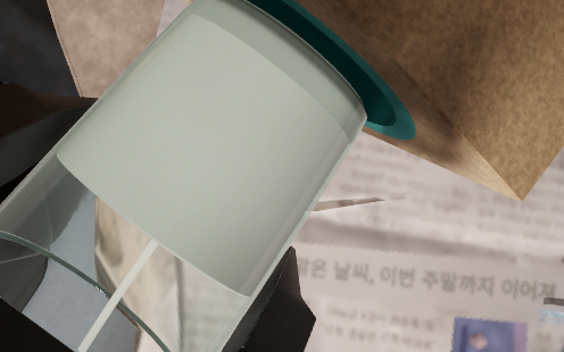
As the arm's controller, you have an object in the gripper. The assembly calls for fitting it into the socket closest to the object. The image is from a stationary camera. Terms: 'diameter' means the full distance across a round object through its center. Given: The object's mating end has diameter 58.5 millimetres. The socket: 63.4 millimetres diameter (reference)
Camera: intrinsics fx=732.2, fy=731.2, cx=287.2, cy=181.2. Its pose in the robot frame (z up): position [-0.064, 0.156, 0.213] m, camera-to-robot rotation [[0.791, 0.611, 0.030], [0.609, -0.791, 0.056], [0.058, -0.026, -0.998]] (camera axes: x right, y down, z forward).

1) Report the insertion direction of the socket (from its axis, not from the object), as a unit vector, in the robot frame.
[0.00, 1.00, 0.00]
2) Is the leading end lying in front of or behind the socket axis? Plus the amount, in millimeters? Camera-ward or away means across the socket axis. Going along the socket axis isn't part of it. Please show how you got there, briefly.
Leading end at (287, 55), socket at (294, 48)
Gap along the axis ≈ 1.8 mm
Pushed straight in, it lands at (292, 49)
Its miss has a component of 2.2 px away from the viewer
Scale that way ≈ 0.79 px/mm
Offset = 2.2 / 0.79 = 2.8 mm
So: 2.8 mm behind
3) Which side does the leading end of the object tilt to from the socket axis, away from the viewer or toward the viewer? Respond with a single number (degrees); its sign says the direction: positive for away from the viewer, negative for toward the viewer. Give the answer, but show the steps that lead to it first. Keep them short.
If it were straight, the object would be seen about 79° from end-on
It's seen about 79° from end-on
Its back end leans 79 - 79 = 0°
So: 0
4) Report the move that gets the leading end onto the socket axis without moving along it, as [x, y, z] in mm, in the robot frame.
[0.7, 0.0, 2.7]
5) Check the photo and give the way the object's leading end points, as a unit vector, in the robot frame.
[0.00, 1.00, -0.01]
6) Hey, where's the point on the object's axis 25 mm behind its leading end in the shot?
(228, 131)
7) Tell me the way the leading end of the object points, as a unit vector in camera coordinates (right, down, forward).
[0.61, -0.79, 0.06]
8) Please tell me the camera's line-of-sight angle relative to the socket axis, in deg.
78
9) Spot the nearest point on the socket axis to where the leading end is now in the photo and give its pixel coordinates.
(290, 54)
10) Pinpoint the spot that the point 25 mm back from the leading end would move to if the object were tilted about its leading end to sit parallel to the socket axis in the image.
(228, 131)
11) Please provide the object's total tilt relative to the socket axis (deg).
0
